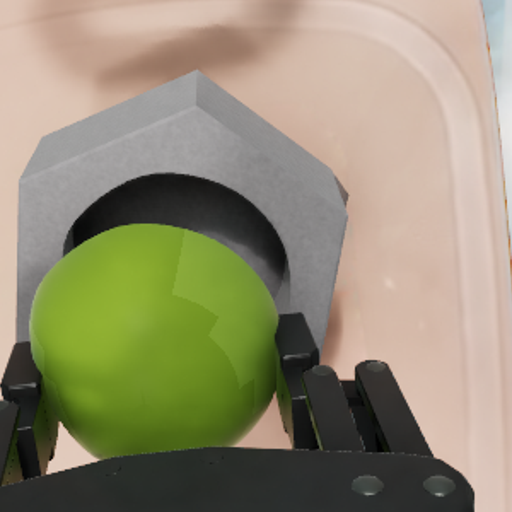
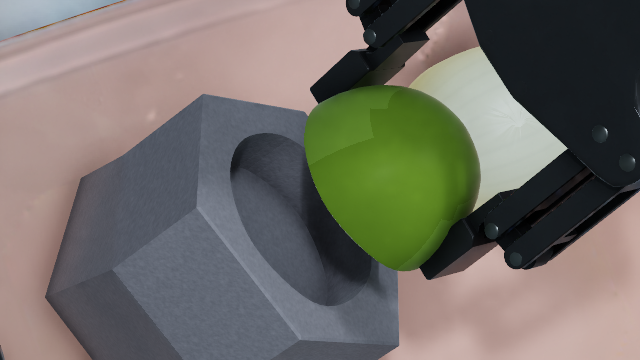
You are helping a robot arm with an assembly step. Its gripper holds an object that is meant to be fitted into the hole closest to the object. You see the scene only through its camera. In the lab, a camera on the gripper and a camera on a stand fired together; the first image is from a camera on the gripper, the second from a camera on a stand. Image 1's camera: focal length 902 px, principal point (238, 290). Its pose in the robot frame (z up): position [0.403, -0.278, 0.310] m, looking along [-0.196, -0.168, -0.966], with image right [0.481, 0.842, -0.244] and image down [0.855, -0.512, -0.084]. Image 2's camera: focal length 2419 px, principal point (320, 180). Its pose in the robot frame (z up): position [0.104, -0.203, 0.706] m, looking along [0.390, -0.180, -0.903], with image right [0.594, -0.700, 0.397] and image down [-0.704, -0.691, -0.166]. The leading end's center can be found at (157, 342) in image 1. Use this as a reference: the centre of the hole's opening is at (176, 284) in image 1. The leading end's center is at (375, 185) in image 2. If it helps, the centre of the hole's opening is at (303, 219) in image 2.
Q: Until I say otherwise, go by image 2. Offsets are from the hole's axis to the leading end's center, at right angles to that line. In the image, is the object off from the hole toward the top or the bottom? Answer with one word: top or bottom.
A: bottom

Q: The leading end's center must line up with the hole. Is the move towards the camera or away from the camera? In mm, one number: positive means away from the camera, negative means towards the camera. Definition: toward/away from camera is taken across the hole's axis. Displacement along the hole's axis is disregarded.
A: -1

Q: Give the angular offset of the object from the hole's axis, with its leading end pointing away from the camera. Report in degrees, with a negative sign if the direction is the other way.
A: +1
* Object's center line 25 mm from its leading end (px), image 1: (151, 405)
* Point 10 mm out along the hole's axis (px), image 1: (175, 304)
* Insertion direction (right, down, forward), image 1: [-0.03, -0.45, 0.89]
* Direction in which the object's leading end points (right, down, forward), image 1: [-0.03, -0.43, 0.90]
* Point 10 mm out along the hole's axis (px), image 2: (329, 200)
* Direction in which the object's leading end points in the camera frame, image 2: [-0.69, 0.50, 0.52]
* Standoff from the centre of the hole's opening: 24 mm
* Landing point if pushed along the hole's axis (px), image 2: (312, 229)
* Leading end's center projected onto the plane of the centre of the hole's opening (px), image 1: (162, 291)

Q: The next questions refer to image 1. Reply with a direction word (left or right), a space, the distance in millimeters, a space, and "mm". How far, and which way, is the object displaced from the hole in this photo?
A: left 3 mm

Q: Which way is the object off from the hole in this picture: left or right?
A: left
